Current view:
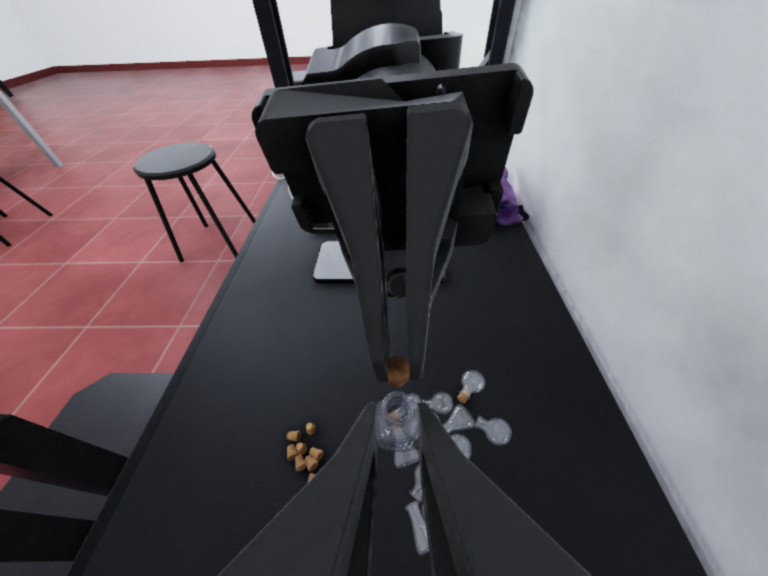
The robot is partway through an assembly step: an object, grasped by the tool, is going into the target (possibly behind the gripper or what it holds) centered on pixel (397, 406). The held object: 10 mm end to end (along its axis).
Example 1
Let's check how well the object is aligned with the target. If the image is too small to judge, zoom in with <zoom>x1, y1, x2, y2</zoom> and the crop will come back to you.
<zoom>350, 350, 450, 450</zoom>
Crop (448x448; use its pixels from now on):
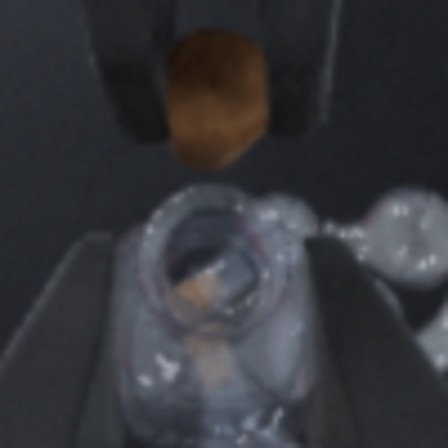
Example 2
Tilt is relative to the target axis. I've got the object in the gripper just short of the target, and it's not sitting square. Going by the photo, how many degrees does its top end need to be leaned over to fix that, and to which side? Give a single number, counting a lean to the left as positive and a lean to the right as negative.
7°
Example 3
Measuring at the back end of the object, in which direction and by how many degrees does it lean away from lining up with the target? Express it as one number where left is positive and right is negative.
-7°
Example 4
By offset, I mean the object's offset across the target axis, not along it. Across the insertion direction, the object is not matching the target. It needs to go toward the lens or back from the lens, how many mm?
Toward the lens, 7 mm.
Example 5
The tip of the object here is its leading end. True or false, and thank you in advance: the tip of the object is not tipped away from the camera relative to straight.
False
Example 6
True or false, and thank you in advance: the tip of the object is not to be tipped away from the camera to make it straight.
True
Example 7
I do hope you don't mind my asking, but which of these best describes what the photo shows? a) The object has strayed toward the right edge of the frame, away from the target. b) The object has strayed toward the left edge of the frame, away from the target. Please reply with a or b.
b
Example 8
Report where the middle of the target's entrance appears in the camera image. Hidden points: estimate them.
(213, 252)
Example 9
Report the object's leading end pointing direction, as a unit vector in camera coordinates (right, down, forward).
[-0.09, 0.61, 0.79]
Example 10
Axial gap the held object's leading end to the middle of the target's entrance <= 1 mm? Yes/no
no
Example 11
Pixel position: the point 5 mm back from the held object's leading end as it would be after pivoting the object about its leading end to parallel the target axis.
(202, 102)
